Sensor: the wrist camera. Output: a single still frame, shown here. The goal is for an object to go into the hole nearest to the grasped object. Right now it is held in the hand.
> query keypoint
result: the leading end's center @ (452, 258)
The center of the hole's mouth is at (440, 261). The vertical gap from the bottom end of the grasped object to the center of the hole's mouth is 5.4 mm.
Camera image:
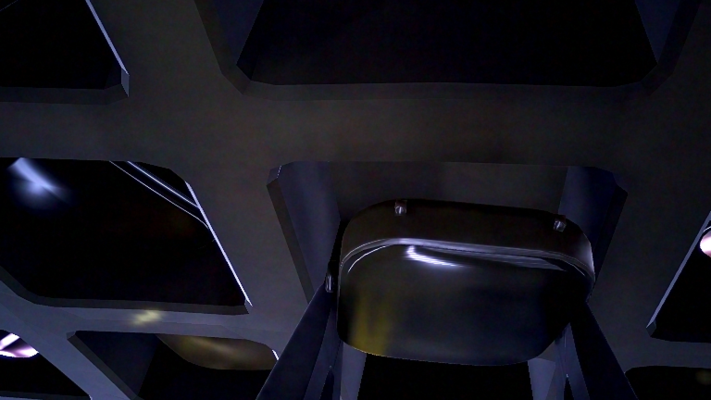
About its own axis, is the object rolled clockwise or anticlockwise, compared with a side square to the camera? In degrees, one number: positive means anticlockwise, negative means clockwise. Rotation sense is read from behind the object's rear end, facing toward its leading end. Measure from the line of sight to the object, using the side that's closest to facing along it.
-9
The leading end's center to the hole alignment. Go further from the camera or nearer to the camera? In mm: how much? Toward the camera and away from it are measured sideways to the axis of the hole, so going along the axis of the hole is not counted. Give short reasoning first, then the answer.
Leading end at (452, 258), hole at (440, 261)
Gap along the axis ≈ 5.4 mm
Pushed straight in, it lands at (453, 234)
Its miss has a component of 27.4 px nearer to the camera
Scale that way ≈ 2.61 px/mm
Offset = 27.4 / 2.61 = 10.5 mm
Final answer: 10.5 mm further
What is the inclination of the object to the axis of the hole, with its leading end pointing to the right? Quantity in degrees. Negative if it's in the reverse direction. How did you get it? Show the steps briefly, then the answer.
Leading end at (452, 258)
10 mm back along its center line: (452, 309)
If it were straight, that would be at (451, 308)
The difference has a component of 1.0 px to the right
At about 5.69 px/mm, that's 1.0 / 5.69 = 0.2 mm
Its rear end leans asin(0.2 / 10) = 1° that way, so its leading end points to the left
Final answer: -1
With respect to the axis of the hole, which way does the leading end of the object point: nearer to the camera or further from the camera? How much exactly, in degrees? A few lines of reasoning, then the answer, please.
Leading end at (452, 258)
10 mm back along its center line: (452, 309)
If it were straight, that would be at (451, 308)
The difference has a component of 1.1 px further from the camera
At about 2.48 px/mm, that's 1.1 / 2.48 = 0.4 mm
Its rear end leans asin(0.4 / 10) = 2° that way, so its leading end points nearer to the camera
Final answer: 2° nearer
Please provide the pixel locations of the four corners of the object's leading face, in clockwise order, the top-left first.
(360, 185), (591, 206), (520, 313), (348, 297)
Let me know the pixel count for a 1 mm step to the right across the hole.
5.0
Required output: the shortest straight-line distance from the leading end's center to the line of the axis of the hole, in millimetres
10.7
